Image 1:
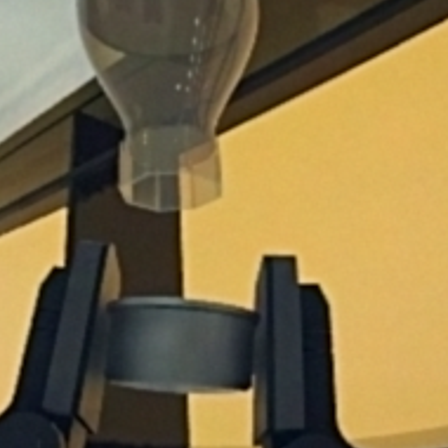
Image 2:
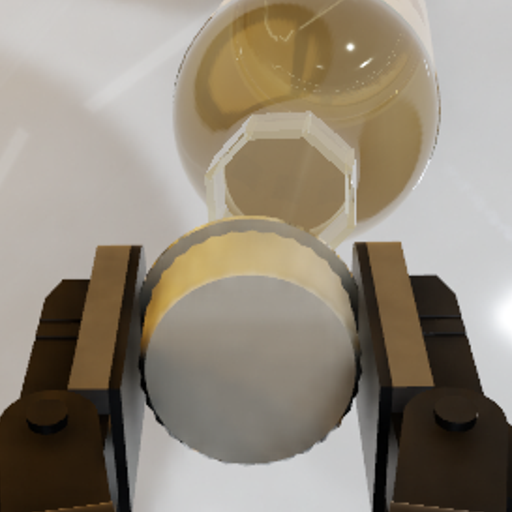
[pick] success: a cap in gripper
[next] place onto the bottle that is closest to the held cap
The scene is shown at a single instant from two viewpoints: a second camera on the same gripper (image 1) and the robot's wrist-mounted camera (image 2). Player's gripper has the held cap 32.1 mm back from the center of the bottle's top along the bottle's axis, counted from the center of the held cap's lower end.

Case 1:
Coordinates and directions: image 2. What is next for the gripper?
Tilt the cap's back end 7° left, pivoting on its leading end. Move the cap 8 mm toward the camera. Then slide it straight on.
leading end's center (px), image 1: (183, 314)
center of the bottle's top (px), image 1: (172, 192)
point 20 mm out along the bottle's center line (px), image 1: (174, 271)
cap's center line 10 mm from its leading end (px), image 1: (179, 360)
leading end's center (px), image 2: (249, 323)
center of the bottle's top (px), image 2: (279, 202)
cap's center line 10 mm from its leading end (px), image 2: (249, 352)
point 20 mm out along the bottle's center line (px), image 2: (268, 242)
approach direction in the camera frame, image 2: [0.15, -0.37, 0.92]
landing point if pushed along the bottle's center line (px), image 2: (269, 248)
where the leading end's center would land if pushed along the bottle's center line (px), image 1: (178, 178)
